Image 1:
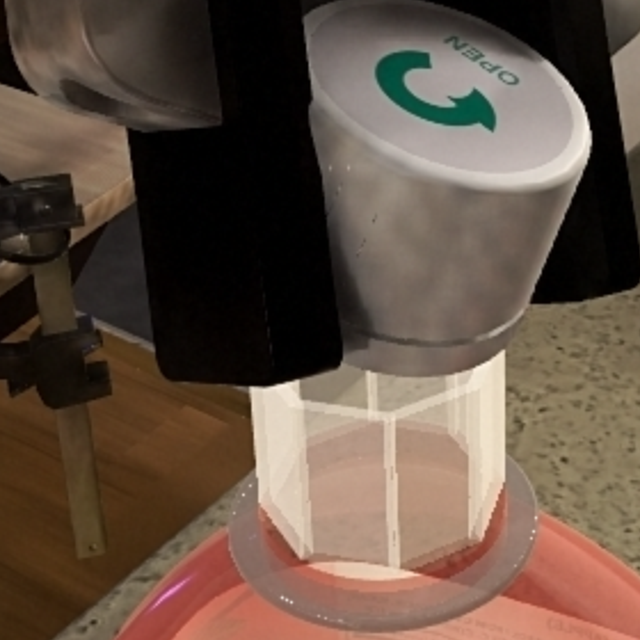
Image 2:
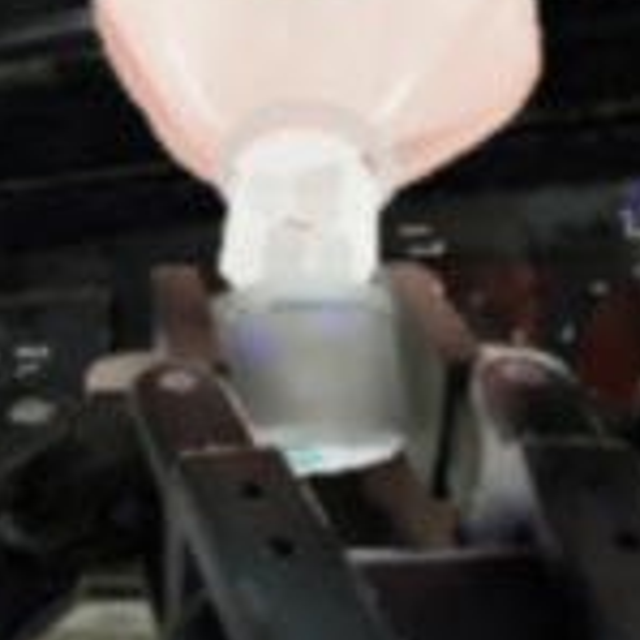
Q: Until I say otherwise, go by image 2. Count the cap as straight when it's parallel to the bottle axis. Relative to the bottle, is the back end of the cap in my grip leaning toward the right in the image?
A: Yes
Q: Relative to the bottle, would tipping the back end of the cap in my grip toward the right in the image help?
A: No
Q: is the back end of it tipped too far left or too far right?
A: right
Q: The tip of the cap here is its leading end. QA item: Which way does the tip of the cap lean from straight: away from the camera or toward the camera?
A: The tip leans 16° toward the camera.
